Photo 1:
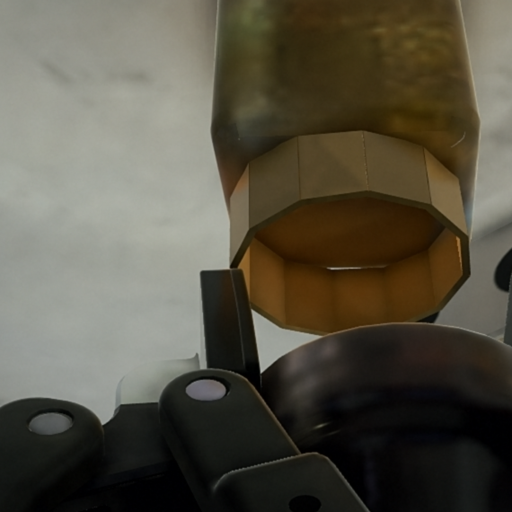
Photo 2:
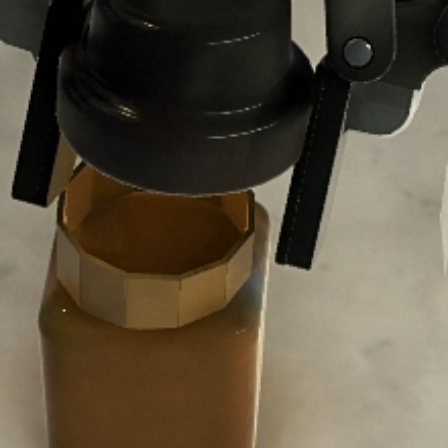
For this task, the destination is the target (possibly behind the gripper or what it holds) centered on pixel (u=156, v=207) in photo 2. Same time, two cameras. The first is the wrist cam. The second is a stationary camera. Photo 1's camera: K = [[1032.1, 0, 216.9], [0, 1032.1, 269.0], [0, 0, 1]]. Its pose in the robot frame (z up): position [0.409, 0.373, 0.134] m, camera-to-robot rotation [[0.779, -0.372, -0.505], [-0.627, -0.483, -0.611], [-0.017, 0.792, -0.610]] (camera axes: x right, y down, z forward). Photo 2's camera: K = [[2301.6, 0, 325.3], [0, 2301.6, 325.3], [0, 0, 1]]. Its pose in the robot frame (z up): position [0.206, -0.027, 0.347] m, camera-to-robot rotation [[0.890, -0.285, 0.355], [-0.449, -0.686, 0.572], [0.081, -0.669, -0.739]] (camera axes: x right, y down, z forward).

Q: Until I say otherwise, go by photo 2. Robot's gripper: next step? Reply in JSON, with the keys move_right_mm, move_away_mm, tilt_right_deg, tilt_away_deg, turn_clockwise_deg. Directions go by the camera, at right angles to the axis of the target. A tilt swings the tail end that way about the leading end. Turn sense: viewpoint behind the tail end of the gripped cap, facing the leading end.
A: {"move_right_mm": -4.4, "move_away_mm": 3.8, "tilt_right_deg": -1, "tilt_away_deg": -7, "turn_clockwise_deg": 0}
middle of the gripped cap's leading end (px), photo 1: [393, 410]
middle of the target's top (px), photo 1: [350, 271]
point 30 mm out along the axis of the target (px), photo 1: [363, 436]
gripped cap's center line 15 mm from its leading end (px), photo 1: [402, 496]
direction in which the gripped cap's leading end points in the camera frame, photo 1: [0.03, -0.71, 0.70]
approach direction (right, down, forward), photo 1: [0.02, -0.79, 0.61]
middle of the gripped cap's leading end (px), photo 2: [183, 130]
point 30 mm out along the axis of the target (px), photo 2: [161, 91]
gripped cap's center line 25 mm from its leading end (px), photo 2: [191, 16]
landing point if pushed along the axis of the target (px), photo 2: [179, 222]
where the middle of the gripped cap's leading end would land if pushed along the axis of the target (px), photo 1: [380, 281]
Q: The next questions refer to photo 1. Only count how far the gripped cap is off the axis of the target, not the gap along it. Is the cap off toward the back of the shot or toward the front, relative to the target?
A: Toward the back
